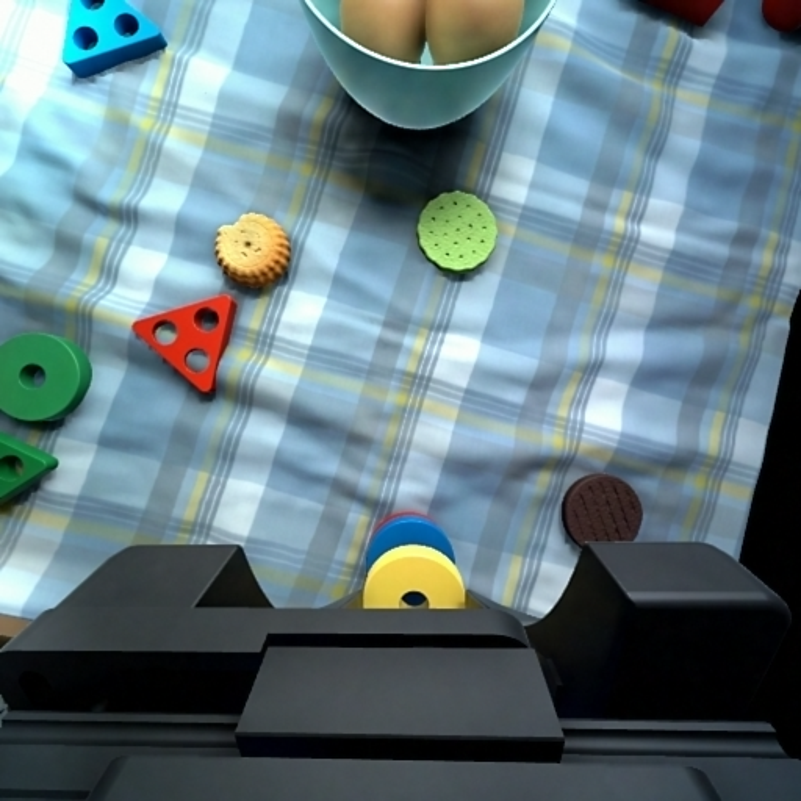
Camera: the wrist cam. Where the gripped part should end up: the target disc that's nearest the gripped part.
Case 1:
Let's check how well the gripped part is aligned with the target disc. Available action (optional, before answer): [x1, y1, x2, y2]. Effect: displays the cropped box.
[300, 500, 490, 690]
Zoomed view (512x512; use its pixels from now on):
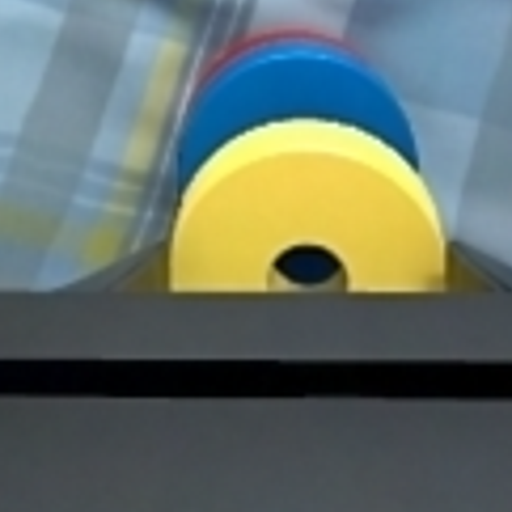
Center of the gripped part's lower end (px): [307, 248]
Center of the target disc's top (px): [299, 176]
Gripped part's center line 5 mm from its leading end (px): [307, 268]
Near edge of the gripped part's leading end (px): [285, 120]
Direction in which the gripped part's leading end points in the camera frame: [0.03, -0.08, 1.00]
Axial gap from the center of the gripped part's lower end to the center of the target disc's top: 16.2 mm
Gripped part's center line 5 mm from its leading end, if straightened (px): [310, 265]
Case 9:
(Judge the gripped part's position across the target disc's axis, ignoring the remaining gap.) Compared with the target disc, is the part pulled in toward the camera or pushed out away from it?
Pushed out
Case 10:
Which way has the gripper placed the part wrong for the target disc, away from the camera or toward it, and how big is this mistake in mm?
Away from the camera, 4.4 mm.
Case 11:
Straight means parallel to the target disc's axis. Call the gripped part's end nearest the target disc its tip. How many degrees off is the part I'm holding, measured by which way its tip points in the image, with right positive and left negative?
6°
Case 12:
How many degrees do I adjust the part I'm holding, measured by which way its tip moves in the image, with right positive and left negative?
-6°
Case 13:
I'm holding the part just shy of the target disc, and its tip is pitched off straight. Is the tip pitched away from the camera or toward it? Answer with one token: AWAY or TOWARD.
TOWARD
